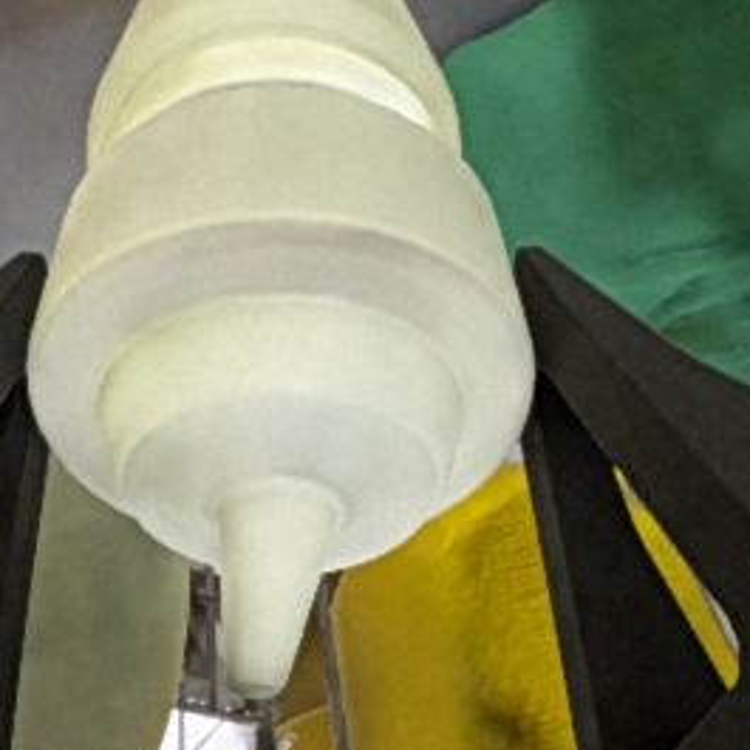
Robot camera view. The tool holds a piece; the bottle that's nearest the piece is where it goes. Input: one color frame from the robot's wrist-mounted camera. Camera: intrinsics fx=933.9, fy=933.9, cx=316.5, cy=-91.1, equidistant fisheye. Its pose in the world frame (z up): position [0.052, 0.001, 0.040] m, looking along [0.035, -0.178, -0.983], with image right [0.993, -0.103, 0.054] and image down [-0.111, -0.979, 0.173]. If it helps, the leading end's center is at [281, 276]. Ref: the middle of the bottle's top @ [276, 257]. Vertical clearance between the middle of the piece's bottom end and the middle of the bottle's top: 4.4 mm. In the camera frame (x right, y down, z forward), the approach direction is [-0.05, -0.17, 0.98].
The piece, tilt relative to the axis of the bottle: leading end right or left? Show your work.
Leading end at [281, 276]
50 mm back along its center line: [280, 636]
If it were straight, that would be at [295, 597]
The difference has a component of 16.5 px left
At about 12.51 px/mm, that's 16.5 / 12.51 = 1.3 mm
Its tail end leans asin(1.3 / 50) = 1° that way, so its leading end points right
Answer: Right

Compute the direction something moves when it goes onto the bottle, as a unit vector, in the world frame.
[0.00, 0.00, -1.00]

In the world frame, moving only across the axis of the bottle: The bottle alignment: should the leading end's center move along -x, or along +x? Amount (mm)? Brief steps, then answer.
Move right ≈ -0.5 mm, along [1.00, -0.09, 0.00]
Move farther from the camera ≈ -0.1 mm, along [-0.09, -1.00, 0.00]
x: -0.5 × 1.0 + -0.1 × -0.09 = -0.5 mm
Answer: -x, 0.5 mm

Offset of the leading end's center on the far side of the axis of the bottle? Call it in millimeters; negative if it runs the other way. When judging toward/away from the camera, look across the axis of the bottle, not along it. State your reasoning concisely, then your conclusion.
Leading end at [281, 276], bottle at [276, 257]
Gap along the axis ≈ 4.4 mm
Pushed straight on, it lands at [280, 258]
Its miss has a component of 0.9 px farther from the camera
Scale that way ≈ 6.6 px/mm
Offset = 0.9 / 6.6 = 0.1 mm
Answer: 0.1

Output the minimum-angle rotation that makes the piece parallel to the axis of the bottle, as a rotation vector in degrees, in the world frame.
[-7, 2, 0]

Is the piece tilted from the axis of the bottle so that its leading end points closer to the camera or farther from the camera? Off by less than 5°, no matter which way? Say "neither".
Closer

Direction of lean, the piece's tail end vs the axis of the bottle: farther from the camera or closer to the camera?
Farther

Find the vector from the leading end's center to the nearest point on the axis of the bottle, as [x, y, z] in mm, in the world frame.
[-0.4, 0.2, 0.0]
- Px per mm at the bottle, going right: 7.9
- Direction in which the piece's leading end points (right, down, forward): [-0.03, -0.30, 0.95]
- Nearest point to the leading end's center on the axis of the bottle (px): [277, 275]
